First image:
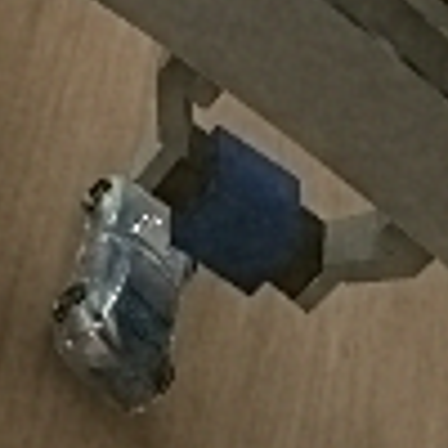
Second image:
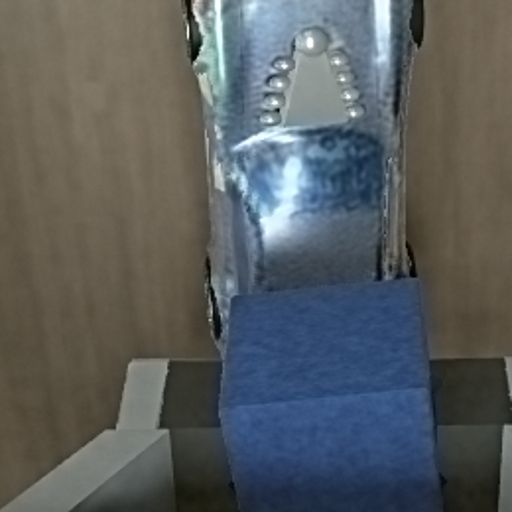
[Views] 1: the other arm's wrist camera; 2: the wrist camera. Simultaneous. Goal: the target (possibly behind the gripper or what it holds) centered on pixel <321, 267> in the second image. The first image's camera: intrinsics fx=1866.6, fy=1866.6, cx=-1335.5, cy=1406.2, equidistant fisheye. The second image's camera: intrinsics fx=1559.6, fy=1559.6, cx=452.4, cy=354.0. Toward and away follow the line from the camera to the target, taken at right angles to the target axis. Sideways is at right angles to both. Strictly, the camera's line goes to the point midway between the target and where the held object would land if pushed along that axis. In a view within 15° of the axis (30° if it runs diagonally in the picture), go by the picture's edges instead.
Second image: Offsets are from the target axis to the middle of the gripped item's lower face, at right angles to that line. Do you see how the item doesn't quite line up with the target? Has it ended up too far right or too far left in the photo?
It's ended up too far left.

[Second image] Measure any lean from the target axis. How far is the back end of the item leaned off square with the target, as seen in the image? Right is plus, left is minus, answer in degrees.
-9°

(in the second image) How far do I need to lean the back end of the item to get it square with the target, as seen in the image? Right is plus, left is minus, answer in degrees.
9°

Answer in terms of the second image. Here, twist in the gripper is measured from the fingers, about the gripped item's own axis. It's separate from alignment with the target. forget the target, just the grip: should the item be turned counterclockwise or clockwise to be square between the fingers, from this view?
clockwise

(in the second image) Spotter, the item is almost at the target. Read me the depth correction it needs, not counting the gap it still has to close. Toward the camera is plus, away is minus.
-2.4 mm

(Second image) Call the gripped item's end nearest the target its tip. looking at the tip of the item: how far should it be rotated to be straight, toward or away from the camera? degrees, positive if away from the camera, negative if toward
-3°
